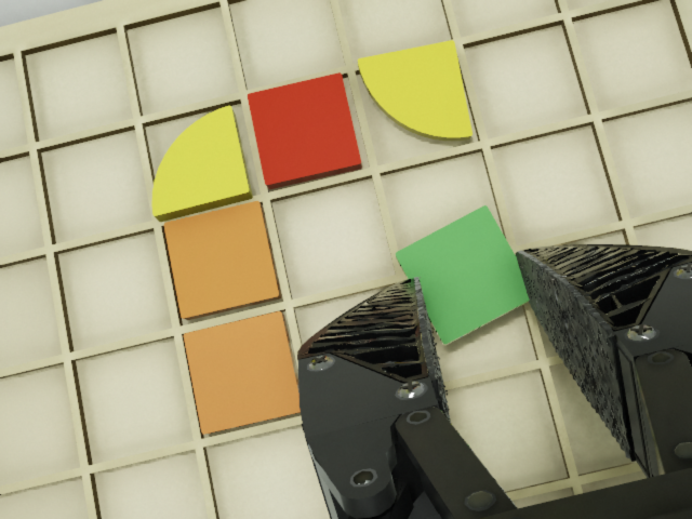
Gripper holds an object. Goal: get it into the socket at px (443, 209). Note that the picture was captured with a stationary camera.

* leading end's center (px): [464, 276]
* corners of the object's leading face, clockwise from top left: [395, 256], [485, 208], [535, 297], [443, 346]
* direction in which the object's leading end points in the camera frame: [0.10, 0.16, 0.98]
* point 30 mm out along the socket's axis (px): [448, 179]
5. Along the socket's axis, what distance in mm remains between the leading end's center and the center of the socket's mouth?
Unclear from nearly end-on: about 0 to 11 mm. A look from the side would help.
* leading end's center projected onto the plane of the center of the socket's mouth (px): [464, 278]
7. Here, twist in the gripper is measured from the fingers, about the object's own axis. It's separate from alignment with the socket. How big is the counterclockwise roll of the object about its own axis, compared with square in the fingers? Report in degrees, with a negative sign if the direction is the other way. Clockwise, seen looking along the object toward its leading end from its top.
14
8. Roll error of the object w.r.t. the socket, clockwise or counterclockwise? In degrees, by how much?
counterclockwise, 15°
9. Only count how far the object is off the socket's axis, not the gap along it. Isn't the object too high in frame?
No
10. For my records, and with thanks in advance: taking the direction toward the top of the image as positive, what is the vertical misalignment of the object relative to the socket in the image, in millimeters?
-18 mm
